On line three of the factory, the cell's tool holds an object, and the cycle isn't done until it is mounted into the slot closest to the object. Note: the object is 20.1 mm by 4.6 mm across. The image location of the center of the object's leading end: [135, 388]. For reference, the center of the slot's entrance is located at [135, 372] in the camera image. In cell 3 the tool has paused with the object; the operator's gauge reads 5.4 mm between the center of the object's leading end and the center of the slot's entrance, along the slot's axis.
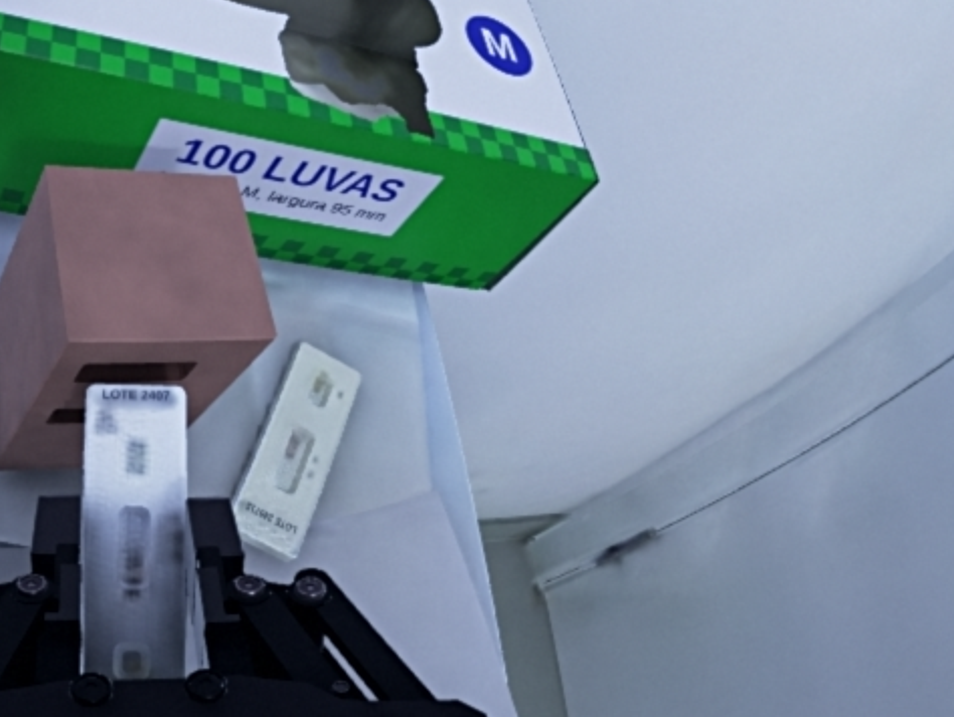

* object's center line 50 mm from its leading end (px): [131, 629]
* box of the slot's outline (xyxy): [71, 361, 199, 382]
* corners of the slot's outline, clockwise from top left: [84, 363], [199, 361], [183, 380], [71, 382]
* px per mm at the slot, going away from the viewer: 1.7
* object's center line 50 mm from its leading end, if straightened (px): [176, 625]
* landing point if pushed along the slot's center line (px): [131, 364]
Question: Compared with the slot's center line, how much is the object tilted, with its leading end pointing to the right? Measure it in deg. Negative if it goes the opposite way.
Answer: 10
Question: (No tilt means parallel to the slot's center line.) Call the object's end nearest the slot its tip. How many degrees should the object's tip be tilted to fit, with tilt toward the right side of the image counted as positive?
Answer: -10°
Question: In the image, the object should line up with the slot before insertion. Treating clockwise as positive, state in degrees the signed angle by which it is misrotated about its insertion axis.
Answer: -16°
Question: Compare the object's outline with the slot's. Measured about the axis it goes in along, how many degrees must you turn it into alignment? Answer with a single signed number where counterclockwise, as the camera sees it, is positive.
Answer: -16 degrees
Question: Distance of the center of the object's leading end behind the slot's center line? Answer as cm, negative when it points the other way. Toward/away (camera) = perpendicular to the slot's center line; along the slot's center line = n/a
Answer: -0.5
